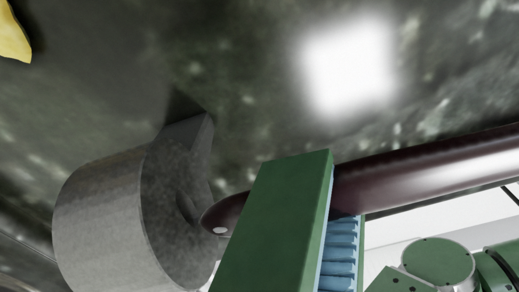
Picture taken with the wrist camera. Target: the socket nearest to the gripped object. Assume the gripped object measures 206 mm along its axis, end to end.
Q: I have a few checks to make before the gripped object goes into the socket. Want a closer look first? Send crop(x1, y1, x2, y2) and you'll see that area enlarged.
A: crop(130, 150, 270, 290)
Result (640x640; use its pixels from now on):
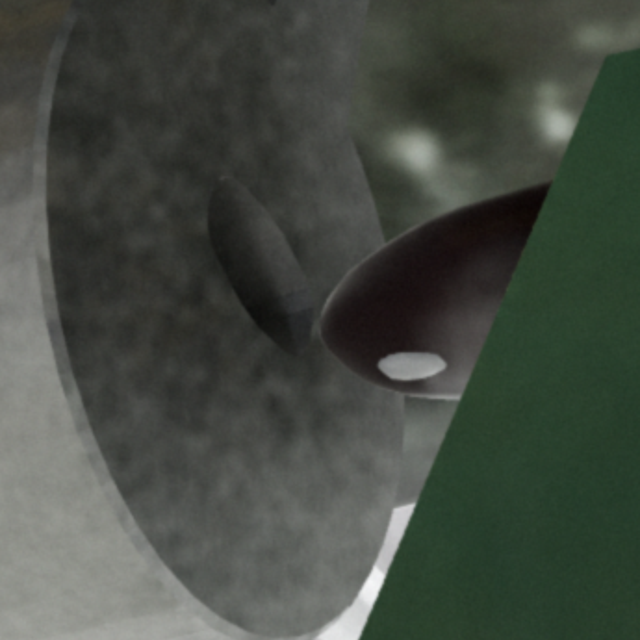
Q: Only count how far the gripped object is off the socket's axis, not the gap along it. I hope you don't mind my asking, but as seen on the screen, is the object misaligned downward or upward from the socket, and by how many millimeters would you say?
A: Downward, 8.3 mm
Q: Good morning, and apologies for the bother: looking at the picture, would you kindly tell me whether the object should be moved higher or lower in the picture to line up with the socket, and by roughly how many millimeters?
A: Higher, by 8.3 mm
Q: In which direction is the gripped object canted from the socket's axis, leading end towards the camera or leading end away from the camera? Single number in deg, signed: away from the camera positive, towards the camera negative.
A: 19.7
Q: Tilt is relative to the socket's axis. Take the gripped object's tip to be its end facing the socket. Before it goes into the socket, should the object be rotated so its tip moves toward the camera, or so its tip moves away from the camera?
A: It should be rotated so its tip moves toward the camera.
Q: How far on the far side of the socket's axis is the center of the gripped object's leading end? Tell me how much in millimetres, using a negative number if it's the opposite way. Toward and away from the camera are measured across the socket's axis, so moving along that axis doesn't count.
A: 2.8
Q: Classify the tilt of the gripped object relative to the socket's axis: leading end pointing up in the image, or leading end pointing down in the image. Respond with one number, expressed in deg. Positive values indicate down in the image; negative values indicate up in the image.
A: -0.2
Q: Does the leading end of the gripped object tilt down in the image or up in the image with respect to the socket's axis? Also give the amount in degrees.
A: 0.2° up
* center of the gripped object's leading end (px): [343, 343]
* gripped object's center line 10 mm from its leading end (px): [429, 322]
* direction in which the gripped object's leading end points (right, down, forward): [-0.82, 0.32, 0.48]
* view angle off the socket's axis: 63.5°
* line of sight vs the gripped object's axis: 46.4°
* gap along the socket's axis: 4.5 mm
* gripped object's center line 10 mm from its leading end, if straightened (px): [447, 315]
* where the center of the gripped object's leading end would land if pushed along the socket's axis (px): [297, 356]
